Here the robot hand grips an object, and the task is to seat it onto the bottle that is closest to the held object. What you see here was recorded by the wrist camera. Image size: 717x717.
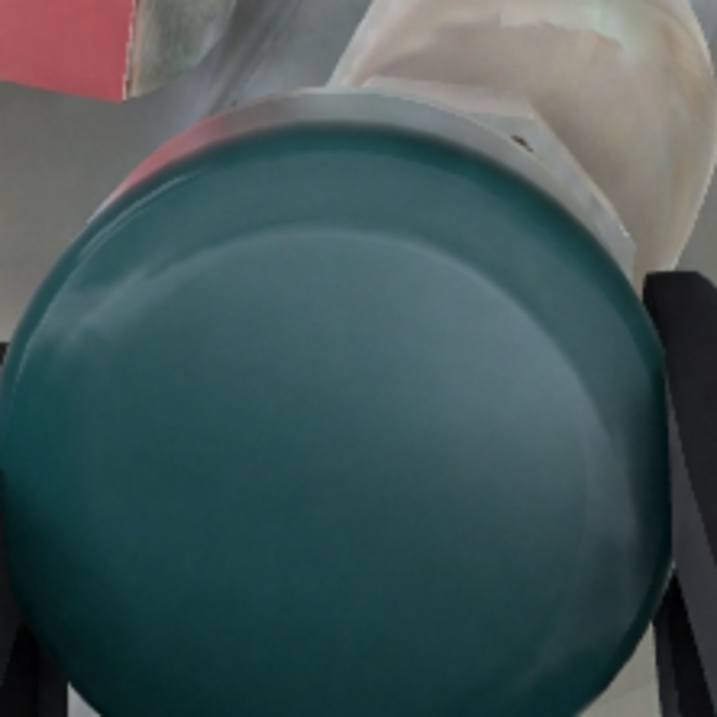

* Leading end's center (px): (341, 380)
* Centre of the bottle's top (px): (427, 304)
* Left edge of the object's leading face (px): (48, 376)
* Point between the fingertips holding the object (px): (339, 366)
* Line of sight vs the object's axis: 14°
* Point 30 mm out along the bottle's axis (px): (428, 411)

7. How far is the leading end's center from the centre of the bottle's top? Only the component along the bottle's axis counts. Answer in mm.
Hard to tell from nearly end-on: about 20 to 37 mm. A side view would settle it.
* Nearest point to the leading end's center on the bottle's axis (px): (428, 386)
